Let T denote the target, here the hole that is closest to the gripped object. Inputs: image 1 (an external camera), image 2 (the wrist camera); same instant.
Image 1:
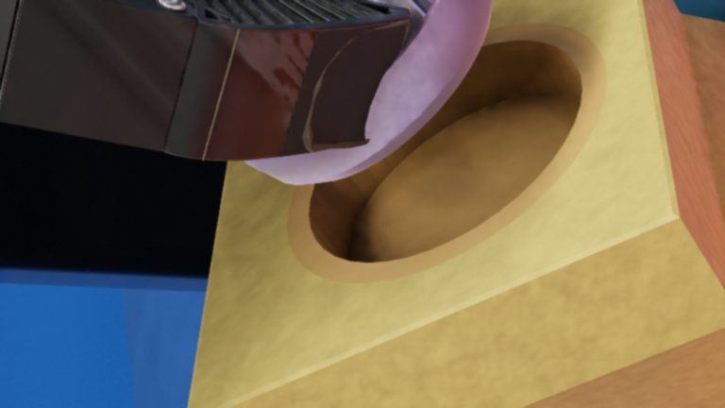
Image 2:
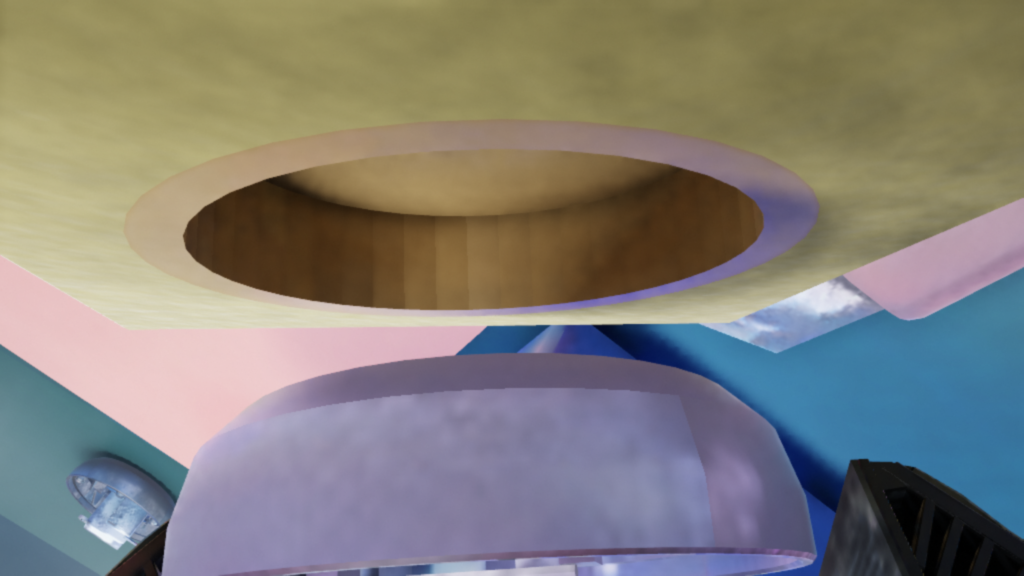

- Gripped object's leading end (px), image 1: (388, 76)
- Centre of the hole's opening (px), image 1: (441, 146)
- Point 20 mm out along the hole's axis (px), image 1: (392, 77)
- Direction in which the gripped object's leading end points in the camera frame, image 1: [0.66, 0.60, 0.46]
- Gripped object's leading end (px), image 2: (488, 429)
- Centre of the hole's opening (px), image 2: (478, 256)
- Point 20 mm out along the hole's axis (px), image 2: (484, 426)
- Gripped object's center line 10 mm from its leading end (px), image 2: (491, 521)
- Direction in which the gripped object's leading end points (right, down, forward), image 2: [-0.05, -0.92, 0.39]
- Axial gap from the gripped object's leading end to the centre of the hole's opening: 20 mm
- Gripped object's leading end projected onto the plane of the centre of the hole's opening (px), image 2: (482, 254)
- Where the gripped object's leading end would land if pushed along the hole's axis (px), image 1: (438, 147)
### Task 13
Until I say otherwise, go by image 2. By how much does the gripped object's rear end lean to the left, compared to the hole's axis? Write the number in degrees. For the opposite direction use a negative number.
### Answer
0
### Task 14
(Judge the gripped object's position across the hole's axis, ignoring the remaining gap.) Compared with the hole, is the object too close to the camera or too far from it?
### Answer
Too close
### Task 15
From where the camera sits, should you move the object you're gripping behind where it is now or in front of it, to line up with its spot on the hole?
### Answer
Behind
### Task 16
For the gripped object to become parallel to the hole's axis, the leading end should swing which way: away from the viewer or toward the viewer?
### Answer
Toward
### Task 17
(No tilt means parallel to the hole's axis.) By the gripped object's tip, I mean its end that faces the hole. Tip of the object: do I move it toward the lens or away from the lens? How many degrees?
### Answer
Toward the lens, 10°
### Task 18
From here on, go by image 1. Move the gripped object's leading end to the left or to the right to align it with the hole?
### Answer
Right
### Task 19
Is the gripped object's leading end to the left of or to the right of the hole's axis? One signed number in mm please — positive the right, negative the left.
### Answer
-1
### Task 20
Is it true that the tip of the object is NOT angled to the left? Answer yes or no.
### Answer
yes
